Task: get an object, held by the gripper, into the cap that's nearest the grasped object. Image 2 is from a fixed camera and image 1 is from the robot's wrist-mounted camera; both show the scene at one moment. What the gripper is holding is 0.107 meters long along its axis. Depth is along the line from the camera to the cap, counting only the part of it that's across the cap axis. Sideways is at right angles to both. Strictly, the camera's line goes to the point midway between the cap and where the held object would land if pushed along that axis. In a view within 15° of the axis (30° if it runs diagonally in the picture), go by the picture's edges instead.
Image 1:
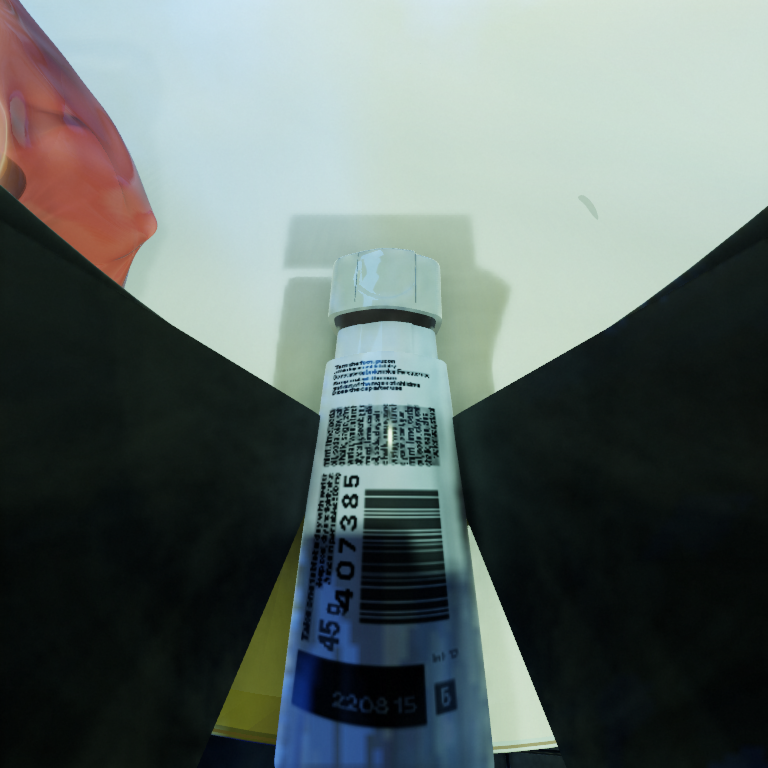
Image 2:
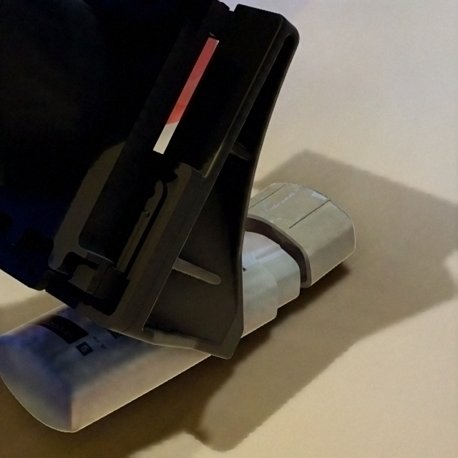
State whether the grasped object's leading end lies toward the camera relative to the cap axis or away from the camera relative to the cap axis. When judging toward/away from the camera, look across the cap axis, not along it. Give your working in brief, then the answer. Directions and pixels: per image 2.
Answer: Image 2: leading end at (261, 263), cap at (267, 249)
Image 1: leading end at (386, 341), cap at (385, 327)
Let g be the gap along the axis, d the offset away from image 2's camera, and s the offset downward in image 2
s ≈ 2.9 mm
In image 2 it looks 5.1 mm out along the axis: 0.85 g + 0.53 d = 5.1
In image 1 it looks 0.6 mm across the axis (right is positive): -0.7 d + 0.71 s = 0.6
Solving: g = 4.7 mm, d = 2.1 mm
So: Away
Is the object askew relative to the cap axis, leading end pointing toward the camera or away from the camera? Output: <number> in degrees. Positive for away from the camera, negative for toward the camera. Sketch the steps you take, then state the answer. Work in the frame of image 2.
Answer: If it were straight, the object would be seen about 59° from end-on
It's seen about 51° from end-on
Its tail end leans 59 - 51 = 8° toward the camera, so its leading end points away from the camera
So: 8
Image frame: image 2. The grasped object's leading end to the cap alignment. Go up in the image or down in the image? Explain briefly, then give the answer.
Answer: Leading end at (261, 263), cap at (267, 249)
Gap along the axis ≈ 4.7 mm
Pushed straight in, it lands at (270, 257)
Its miss has a component of 7.5 px down in the image
Scale that way ≈ 2.57 px/mm
Offset = 7.5 / 2.57 = 2.9 mm
So: Up
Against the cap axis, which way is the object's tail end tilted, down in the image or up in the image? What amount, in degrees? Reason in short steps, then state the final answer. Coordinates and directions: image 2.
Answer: Leading end at (261, 263)
50 mm back along its center line: (165, 314)
If it were straight, that would be at (166, 333)
The difference has a component of 16.3 px up in the image
At about 2.78 px/mm, that's 16.3 / 2.78 = 5.9 mm
Its tail end leans asin(5.9 / 50) = 7° that way, so its leading end points down in the image
So: 7° up
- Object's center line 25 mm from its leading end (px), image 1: (386, 396)
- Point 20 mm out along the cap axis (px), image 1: (384, 373)
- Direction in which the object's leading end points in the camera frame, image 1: [0.01, -0.89, 0.45]
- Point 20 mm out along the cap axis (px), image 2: (231, 276)
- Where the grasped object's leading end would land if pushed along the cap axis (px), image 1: (386, 331)
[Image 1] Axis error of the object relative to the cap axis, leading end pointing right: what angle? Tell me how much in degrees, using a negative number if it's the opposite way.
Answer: -1
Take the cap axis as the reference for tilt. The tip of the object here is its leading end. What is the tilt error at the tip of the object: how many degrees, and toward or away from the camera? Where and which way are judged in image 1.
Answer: 11° away from the camera
